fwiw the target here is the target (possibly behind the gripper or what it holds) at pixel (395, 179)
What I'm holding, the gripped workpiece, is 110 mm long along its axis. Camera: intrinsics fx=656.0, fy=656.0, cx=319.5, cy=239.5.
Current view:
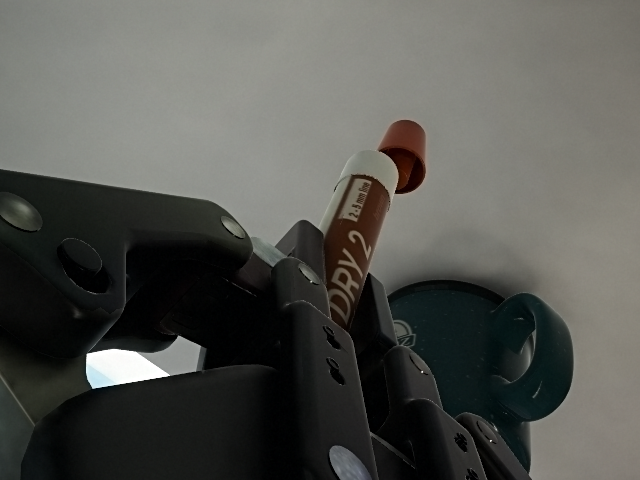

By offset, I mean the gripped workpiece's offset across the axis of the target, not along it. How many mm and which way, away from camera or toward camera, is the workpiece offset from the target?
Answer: 3 mm toward the camera.

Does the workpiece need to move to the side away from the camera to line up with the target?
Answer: Yes

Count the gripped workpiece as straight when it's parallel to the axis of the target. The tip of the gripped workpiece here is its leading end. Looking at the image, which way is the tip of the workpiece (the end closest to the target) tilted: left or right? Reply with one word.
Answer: right

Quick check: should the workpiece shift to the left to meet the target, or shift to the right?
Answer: It should shift to the right.

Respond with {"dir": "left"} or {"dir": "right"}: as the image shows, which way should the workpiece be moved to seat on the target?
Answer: {"dir": "right"}

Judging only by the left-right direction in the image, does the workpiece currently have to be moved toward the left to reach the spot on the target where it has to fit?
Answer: No

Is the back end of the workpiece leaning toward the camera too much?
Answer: Yes

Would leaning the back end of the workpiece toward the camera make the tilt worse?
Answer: Yes

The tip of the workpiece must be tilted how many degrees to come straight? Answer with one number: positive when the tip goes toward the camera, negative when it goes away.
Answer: +2°
